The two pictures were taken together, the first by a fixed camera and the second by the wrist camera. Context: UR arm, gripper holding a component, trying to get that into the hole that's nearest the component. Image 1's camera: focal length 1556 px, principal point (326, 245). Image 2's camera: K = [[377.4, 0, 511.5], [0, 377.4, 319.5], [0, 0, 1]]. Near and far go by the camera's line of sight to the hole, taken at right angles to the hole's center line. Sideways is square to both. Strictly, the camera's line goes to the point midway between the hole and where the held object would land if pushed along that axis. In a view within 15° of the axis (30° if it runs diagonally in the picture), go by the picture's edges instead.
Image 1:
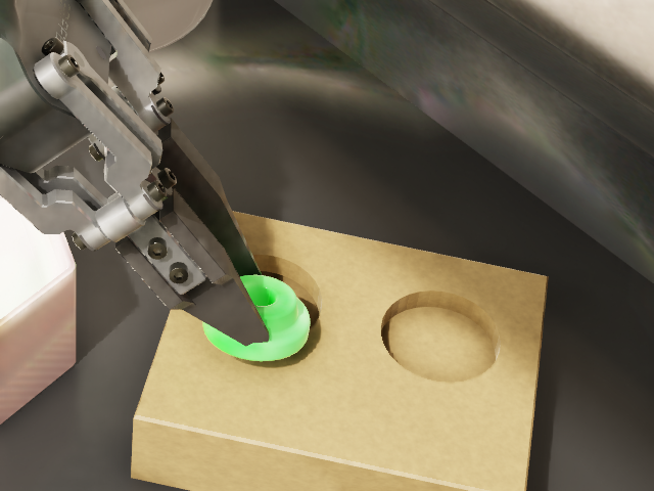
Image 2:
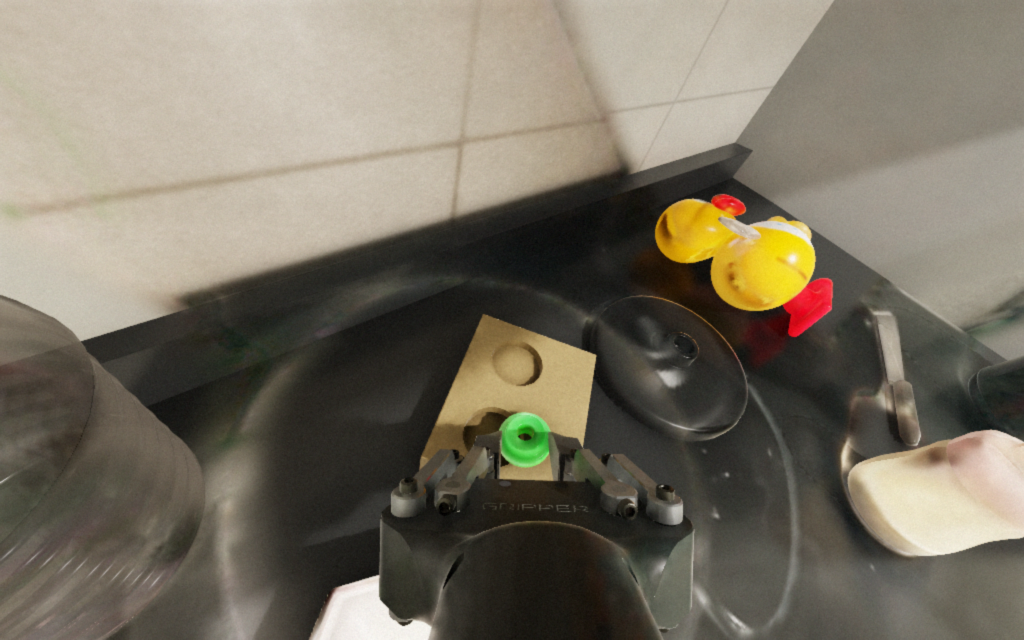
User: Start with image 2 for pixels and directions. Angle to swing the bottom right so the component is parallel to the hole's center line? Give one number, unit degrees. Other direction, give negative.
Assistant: -12
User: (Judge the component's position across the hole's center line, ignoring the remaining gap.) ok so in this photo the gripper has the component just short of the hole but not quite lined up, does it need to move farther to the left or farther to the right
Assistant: farther to the left
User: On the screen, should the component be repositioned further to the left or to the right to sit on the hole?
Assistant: It should be repositioned further to the left.
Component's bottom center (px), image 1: (255, 329)
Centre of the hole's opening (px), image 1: (262, 297)
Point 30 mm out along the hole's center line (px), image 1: (270, 231)
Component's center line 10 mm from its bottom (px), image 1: (258, 303)
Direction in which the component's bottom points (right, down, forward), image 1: [-0.14, 0.83, 0.54]
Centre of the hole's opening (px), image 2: (493, 435)
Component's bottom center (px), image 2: (524, 441)
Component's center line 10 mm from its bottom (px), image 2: (525, 434)
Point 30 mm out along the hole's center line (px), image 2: (503, 415)
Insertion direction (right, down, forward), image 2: [-0.22, 0.61, 0.76]
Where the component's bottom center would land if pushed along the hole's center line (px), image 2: (522, 444)
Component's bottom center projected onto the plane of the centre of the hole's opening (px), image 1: (253, 341)
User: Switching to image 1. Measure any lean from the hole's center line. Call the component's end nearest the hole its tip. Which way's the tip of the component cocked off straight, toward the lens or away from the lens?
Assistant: Toward
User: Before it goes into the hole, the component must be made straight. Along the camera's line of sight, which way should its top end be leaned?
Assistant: Toward the camera
